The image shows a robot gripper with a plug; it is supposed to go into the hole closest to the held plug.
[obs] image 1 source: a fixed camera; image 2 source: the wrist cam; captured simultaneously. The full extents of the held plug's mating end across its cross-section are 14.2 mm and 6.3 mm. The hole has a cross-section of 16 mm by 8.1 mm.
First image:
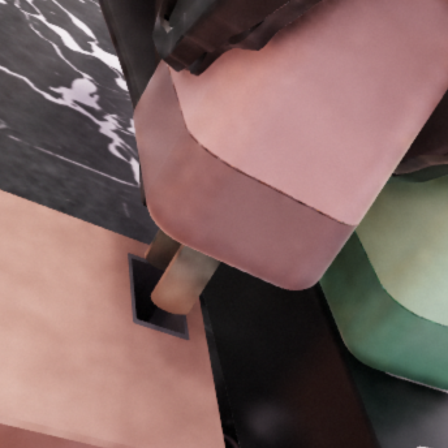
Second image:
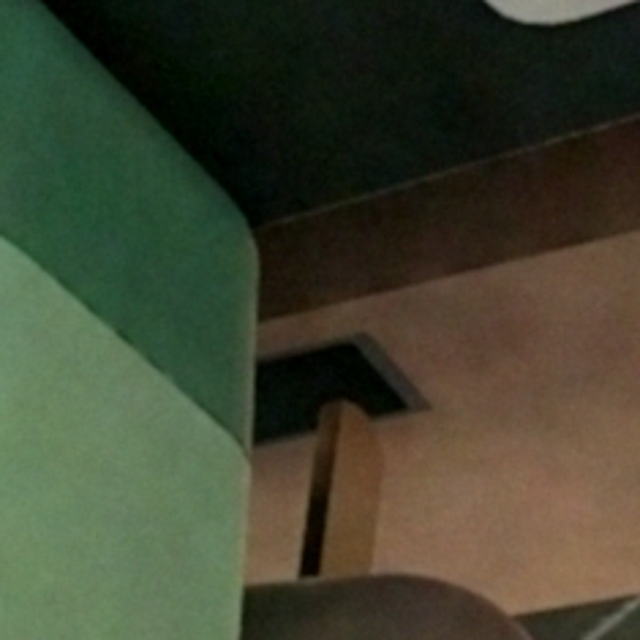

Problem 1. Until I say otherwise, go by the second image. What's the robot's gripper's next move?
Swing the plug's back end 6° to the right, pivoting on its leading end. Then slide it straight in.
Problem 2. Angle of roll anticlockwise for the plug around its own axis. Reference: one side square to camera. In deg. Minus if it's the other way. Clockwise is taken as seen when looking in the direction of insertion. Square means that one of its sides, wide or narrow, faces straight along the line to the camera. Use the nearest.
30
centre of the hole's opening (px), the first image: [157, 295]
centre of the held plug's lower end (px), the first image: [162, 287]
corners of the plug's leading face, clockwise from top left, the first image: [141, 257], [175, 272], [185, 319], [147, 304]
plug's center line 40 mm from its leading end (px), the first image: [296, 69]
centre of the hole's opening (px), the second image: [255, 404]
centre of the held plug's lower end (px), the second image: [254, 428]
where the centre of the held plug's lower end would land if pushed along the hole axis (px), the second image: [255, 403]
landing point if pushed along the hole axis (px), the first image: [158, 295]
